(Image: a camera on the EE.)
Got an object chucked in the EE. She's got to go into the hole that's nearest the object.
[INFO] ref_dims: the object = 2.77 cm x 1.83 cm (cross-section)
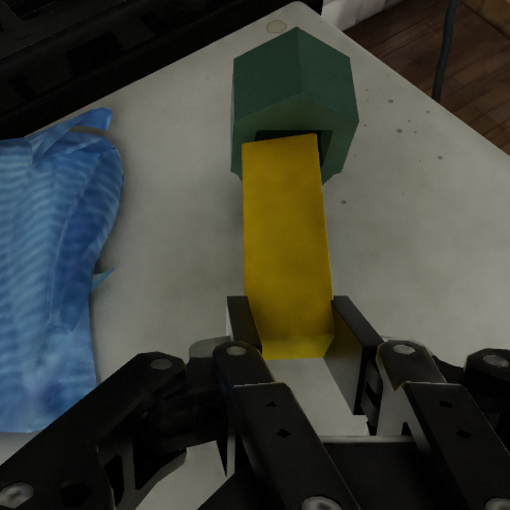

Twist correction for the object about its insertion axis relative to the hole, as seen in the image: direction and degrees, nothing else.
clockwise 11°
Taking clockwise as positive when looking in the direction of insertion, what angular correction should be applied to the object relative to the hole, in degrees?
11°
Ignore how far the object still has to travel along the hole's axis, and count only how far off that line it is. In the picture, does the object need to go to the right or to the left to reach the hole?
It needs to go to the right.
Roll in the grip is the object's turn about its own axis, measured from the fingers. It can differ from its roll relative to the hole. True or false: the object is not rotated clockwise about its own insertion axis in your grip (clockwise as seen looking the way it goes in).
True
